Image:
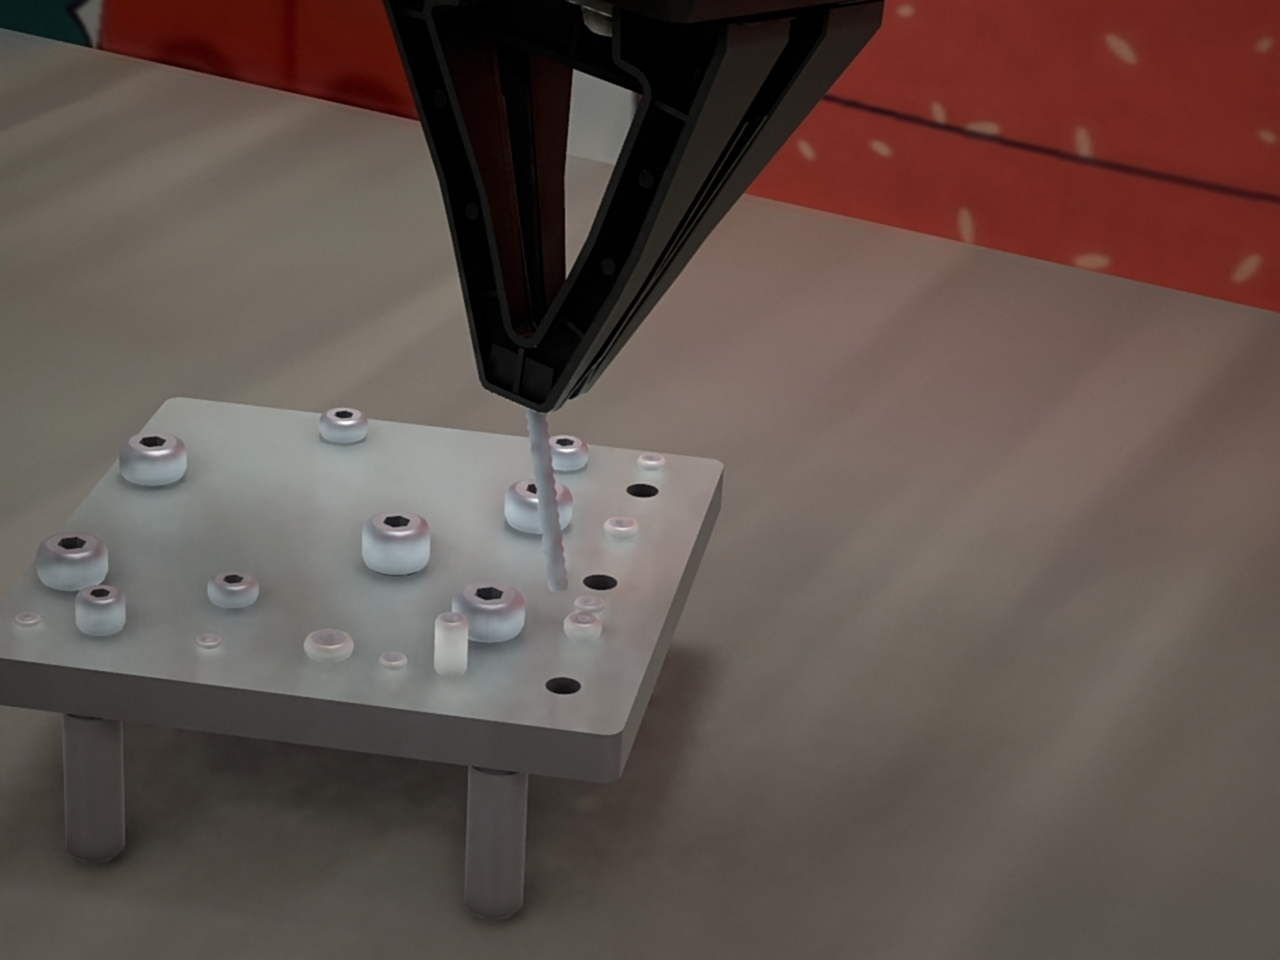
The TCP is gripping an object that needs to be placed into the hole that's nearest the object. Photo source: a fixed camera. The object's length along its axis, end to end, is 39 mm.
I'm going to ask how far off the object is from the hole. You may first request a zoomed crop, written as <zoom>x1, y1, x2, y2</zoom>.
<zoom>400, 360, 800, 760</zoom>
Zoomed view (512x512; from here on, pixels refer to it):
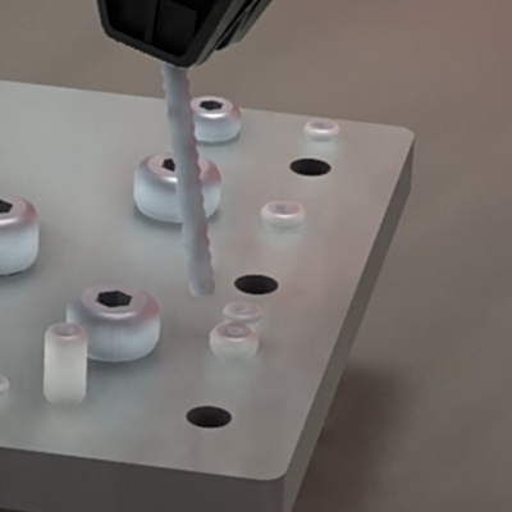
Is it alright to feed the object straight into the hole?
No. Tilt the object's top 10 deg right and 16 deg closer to the camera, pivoting on its leading end. Move the object 1.5 mm right and 1.4 mm closer to the camera. Then guide it straight in.
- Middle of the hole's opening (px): [208, 417]
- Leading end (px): [203, 293]
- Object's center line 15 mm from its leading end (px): [188, 179]
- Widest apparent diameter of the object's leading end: 27 px
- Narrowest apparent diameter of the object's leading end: 5 px
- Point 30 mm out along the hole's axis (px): [218, 209]
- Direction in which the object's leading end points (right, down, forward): [0.12, 0.98, 0.14]
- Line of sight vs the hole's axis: 62 deg
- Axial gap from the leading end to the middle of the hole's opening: 17.2 mm
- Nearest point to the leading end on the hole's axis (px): [214, 299]
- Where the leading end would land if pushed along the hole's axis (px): [197, 411]
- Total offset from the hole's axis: 2.0 mm
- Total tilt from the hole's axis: 19 deg
